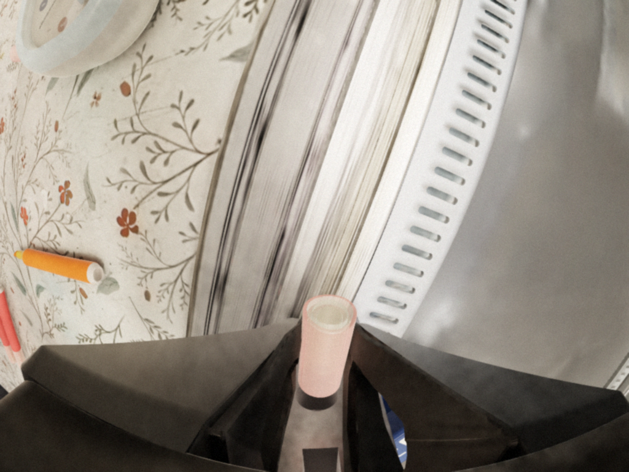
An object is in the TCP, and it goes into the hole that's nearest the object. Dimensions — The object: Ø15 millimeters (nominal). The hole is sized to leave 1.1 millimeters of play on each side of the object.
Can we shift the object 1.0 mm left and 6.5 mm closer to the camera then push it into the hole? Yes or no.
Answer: No. That move goes the wrong way. Swing the object's tail end 5° left and 13° farther from the camera, pivoting on its leading end. Shift the object 1.0 mm left and 6.5 mm farther from the camera. Then guide it straight in.
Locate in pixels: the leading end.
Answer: (319, 379)
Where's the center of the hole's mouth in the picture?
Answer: (316, 394)
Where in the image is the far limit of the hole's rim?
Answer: (316, 379)
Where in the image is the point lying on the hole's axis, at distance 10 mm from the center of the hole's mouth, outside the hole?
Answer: (316, 378)
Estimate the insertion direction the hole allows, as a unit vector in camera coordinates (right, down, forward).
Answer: [0.02, 0.95, 0.31]
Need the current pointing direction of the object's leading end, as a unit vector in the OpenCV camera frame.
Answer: [-0.07, 0.86, 0.50]
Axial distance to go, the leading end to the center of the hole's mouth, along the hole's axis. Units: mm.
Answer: 15.8 mm
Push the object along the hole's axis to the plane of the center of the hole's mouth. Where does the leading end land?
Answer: (319, 406)
